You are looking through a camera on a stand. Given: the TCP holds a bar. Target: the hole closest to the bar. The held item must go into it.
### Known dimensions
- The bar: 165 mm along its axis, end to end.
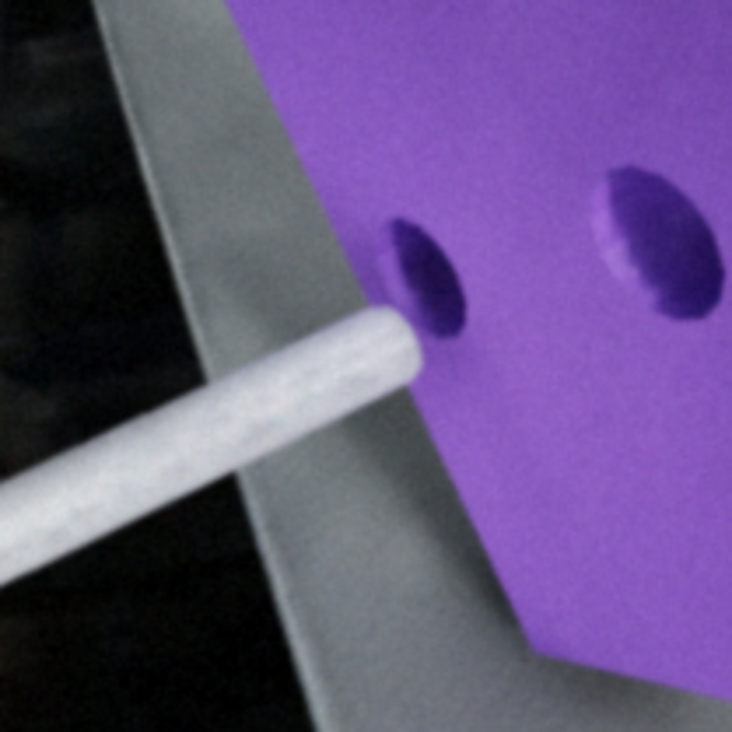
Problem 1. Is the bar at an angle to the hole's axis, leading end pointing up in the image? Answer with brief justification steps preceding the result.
Leading end at (401, 339)
30 mm back along its center line: (167, 449)
If it were straight, that would be at (176, 465)
The difference has a component of 18.6 px up in the image
At about 9.73 px/mm, that's 18.6 / 9.73 = 1.9 mm
Its tail end leans asin(1.9 / 30) = 4° that way, so its leading end points down in the image
So: no
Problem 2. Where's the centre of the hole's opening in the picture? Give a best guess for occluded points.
(420, 278)
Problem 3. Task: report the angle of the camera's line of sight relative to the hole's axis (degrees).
60 degrees
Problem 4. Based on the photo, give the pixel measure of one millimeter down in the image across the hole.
9.0
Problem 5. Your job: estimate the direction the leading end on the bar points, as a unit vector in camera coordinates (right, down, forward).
[0.89, -0.36, 0.29]
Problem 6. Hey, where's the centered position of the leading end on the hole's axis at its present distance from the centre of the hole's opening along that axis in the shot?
(378, 301)
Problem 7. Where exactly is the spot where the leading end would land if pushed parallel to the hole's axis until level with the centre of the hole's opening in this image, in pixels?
(443, 315)
